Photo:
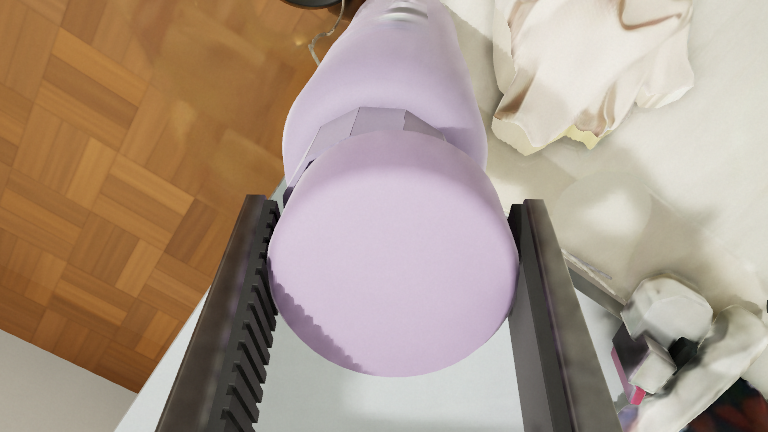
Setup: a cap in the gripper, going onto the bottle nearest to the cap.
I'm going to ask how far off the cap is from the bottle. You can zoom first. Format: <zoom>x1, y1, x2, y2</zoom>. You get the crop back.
<zoom>210, 0, 570, 360</zoom>
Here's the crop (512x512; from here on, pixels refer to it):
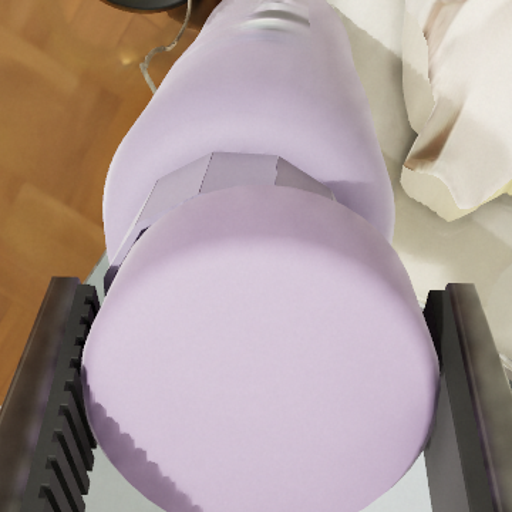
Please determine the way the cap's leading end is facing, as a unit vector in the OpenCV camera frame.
[0.05, -0.47, 0.88]
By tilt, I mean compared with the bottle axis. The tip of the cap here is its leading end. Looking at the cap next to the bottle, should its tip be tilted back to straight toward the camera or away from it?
Its tip should be tilted back toward the camera.
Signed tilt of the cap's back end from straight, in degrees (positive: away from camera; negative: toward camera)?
-2°
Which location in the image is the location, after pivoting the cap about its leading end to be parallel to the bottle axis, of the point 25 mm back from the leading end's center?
[254, 413]
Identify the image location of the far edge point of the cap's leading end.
[246, 446]
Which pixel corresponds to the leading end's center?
[262, 327]
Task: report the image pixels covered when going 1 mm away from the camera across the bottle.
4.5
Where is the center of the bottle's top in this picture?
[232, 316]
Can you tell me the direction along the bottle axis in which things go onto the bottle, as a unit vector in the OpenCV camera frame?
[0.06, -0.50, 0.86]
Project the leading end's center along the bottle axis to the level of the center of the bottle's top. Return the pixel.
[263, 319]
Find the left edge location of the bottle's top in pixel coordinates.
[101, 300]
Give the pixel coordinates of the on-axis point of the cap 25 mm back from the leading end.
[258, 408]
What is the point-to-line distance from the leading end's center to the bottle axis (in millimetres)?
5.8 mm
